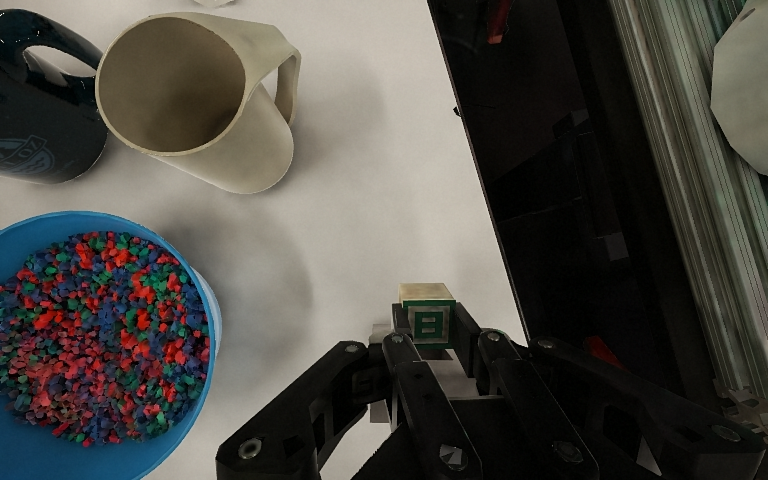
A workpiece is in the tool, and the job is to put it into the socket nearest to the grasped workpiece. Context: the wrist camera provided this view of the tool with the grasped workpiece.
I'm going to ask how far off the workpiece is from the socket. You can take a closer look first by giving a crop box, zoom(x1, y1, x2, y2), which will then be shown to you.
zoom(340, 230, 490, 380)
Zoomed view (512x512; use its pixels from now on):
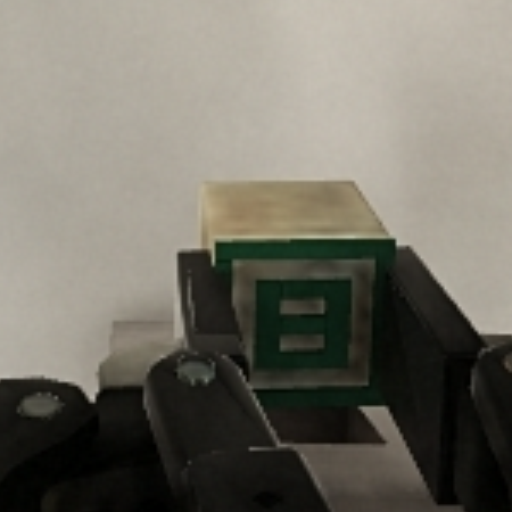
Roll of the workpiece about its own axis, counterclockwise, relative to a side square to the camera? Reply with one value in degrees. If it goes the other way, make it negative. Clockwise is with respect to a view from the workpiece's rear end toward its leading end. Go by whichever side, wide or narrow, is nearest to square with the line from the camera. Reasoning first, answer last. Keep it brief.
Across its leading end, its midline runs from (204, 363) to (366, 360)
Square to the camera, that would run from (204, 356) to (368, 368)
So it's rolled about 10° counterclockwise
Final answer: 10
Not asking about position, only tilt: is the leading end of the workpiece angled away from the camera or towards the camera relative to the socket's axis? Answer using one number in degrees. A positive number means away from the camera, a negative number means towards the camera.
15
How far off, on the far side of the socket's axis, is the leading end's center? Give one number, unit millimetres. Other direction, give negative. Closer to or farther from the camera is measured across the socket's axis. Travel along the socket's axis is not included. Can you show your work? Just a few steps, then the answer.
Leading end at (285, 362), socket at (284, 415)
Gap along the axis ≈ 11.0 mm
Pushed straight in, it lands at (284, 427)
Its miss has a component of 12.2 px towards the camera
Scale that way ≈ 1.77 px/mm
Offset = 12.2 / 1.77 = 6.9 mm
Final answer: -6.9
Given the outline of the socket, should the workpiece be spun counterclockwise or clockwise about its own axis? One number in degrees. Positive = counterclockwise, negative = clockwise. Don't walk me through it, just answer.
-1
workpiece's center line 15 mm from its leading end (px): (288, 281)
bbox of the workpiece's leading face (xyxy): [197, 322, 388, 409]
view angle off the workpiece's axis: 61°
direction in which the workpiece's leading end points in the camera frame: [0.00, 0.98, 0.20]
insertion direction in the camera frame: [-0.03, 1.00, -0.06]
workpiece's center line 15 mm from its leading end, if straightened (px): (287, 273)
